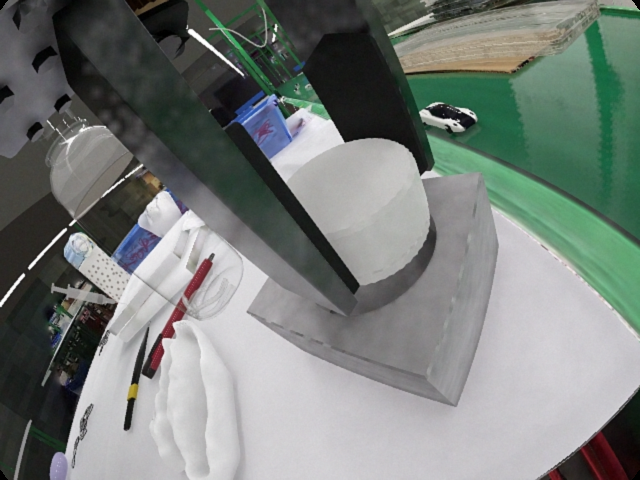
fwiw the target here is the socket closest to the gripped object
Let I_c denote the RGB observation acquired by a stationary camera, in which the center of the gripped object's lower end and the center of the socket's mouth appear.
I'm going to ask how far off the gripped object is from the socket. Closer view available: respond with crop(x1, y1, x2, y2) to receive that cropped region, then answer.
crop(280, 140, 520, 380)
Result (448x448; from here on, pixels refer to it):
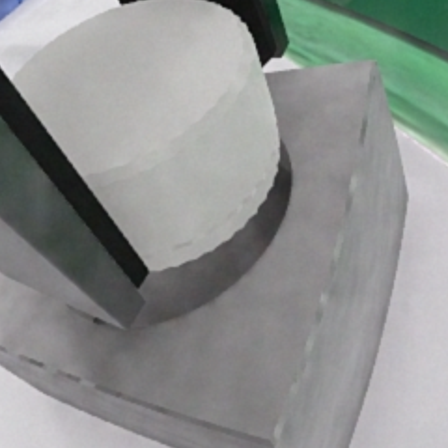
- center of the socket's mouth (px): (161, 205)
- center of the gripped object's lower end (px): (156, 165)
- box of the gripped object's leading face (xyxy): [46, 83, 280, 275]
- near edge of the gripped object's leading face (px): (216, 249)
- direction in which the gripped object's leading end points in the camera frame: [0.44, 0.63, 0.64]
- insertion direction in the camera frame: [0.56, 0.64, 0.52]
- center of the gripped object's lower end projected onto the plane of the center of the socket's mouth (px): (172, 188)
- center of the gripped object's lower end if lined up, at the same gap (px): (144, 183)
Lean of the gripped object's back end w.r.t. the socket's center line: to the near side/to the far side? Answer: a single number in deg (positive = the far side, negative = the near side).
-8
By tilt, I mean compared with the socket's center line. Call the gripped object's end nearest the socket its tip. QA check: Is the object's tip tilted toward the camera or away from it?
The tip is tilted 8° away from the camera.
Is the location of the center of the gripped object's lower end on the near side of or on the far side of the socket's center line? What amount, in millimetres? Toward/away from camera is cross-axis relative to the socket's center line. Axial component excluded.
far side, 1.8 mm
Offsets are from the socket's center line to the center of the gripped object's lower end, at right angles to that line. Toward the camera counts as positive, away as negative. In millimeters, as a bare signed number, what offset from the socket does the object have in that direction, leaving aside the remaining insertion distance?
-1.8
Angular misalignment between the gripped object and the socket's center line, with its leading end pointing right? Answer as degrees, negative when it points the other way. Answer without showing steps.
-6
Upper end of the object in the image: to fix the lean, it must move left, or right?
left
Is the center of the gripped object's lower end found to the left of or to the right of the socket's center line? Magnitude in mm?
right, 3.0 mm
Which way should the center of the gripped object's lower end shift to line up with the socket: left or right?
left
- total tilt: 10°
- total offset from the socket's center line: 3.5 mm
